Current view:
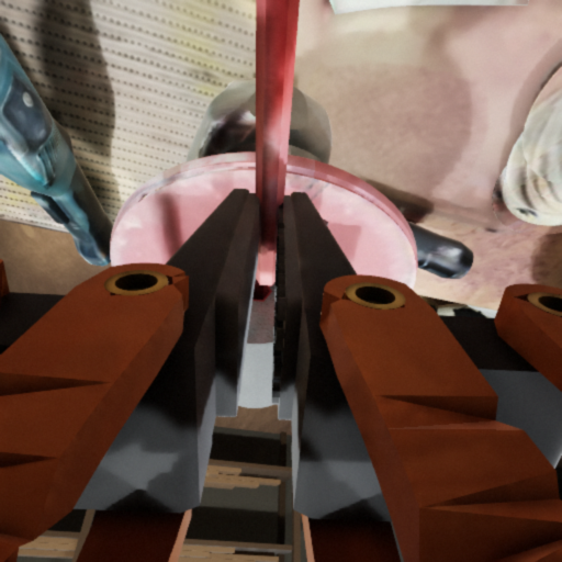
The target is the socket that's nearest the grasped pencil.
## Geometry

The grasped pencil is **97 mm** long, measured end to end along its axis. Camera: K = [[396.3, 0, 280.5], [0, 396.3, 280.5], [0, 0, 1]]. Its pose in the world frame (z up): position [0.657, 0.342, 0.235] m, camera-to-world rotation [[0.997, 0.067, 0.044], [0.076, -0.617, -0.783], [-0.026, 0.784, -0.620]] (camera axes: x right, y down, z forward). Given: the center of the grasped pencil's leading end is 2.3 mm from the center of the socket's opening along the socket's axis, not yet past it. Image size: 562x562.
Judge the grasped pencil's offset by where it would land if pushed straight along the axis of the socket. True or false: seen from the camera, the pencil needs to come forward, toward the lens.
True
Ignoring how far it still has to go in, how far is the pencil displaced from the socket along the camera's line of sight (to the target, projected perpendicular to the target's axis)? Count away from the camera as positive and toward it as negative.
+4 mm
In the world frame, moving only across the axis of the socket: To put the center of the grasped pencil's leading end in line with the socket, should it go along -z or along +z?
+z
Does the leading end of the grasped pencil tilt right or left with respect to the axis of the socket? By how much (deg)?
0°
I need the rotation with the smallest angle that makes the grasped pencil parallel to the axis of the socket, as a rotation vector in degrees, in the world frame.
[0, 0, 0]
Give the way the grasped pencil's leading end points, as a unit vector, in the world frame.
[0.02, -1.00, -0.01]
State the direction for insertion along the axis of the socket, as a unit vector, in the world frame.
[0.02, -1.00, 0.00]
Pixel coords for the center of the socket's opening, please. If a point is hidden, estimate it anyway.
(256, 290)
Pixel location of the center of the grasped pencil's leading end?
(266, 277)
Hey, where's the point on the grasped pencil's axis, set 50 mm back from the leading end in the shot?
(271, 142)
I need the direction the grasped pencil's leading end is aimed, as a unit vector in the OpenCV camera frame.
[-0.05, 0.61, 0.79]
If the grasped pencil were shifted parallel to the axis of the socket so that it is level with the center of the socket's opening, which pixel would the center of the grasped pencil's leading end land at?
(266, 281)
